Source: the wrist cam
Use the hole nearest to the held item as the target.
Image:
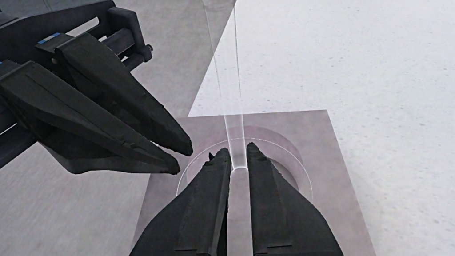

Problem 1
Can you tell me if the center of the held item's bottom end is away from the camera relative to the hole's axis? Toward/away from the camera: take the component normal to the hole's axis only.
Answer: No

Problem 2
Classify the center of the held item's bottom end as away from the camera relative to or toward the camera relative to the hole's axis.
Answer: Toward
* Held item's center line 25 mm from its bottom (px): (240,165)
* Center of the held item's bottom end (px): (242,190)
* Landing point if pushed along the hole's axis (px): (243,200)
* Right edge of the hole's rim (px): (302,160)
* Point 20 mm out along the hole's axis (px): (242,146)
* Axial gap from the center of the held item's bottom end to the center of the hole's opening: 10.2 mm
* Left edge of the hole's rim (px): (186,171)
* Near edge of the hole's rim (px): (249,220)
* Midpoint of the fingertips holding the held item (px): (238,149)
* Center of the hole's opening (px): (244,166)

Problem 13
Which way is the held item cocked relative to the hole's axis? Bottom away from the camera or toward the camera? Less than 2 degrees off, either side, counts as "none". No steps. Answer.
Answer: Away

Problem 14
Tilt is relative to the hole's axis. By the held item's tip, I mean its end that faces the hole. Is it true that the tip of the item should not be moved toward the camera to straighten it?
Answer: No
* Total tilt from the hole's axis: 3 degrees
